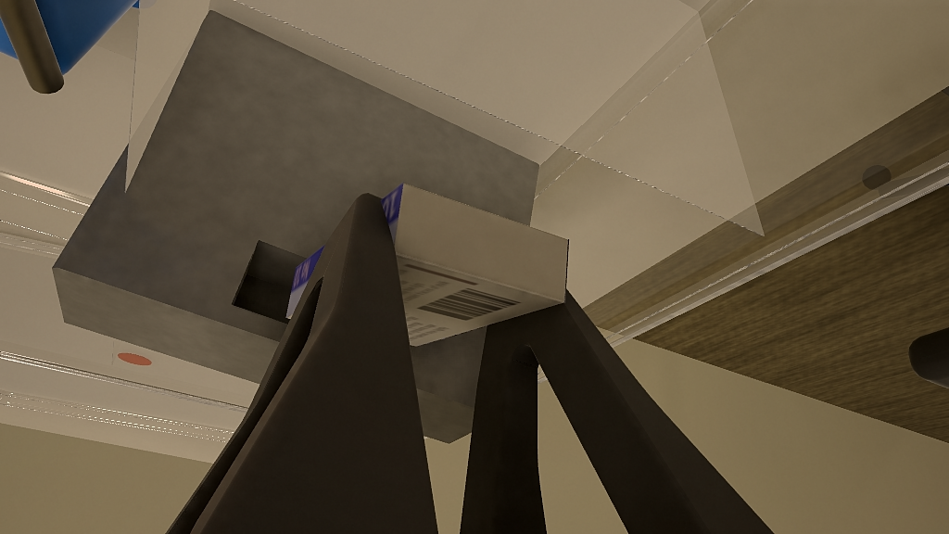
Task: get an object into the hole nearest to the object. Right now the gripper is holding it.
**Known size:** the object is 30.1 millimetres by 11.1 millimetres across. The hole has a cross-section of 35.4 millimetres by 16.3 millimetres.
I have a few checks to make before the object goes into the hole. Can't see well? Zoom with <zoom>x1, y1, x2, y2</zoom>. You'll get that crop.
<zoom>130, 70, 510, 450</zoom>
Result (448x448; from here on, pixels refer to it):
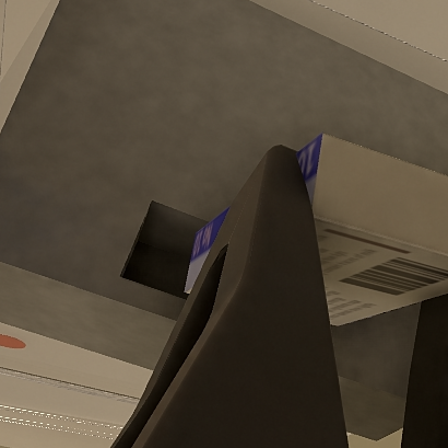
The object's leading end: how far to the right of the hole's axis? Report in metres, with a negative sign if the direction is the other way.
0.007
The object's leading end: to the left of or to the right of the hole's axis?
Right
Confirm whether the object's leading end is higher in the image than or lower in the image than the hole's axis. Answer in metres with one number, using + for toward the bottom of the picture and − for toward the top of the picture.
0.002
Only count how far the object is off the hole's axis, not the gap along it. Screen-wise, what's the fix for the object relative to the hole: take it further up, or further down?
Take it further up on the screen.
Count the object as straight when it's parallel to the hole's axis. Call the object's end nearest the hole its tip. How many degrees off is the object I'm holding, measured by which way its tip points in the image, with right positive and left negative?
-6°
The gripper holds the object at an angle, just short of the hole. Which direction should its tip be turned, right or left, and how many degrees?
Right, 6 degrees
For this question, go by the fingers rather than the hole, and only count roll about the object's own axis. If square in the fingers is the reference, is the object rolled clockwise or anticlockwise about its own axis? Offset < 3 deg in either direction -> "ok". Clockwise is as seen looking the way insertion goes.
Anticlockwise
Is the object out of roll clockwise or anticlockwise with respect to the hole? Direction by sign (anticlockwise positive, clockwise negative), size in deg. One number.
10
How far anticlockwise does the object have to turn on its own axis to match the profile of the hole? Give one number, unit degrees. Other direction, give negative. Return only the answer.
-10
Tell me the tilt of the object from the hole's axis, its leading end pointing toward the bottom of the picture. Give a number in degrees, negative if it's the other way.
-10
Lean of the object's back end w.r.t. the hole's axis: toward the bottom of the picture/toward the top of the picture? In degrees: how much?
10 deg down
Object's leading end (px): (270,281)
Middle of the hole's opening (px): (230,271)
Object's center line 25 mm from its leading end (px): (328,253)
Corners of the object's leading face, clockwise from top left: (195,233), (346,271), (338,326), (183,293)
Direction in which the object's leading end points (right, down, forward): [-0.52, 0.23, 0.82]
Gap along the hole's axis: 0.003 m
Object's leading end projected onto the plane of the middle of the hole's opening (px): (264,288)
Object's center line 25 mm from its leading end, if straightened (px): (314,223)
